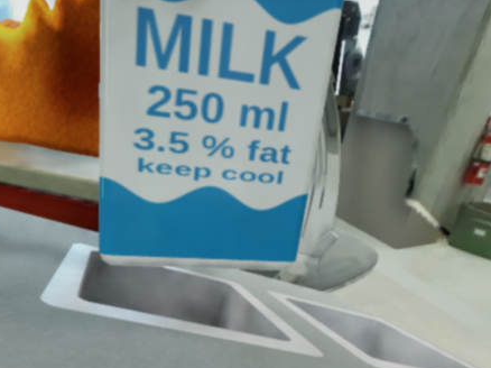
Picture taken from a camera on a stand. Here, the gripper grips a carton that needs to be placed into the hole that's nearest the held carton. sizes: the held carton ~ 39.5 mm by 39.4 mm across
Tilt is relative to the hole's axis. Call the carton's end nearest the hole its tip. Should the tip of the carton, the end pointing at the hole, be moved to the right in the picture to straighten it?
No
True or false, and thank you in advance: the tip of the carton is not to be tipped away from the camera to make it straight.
True
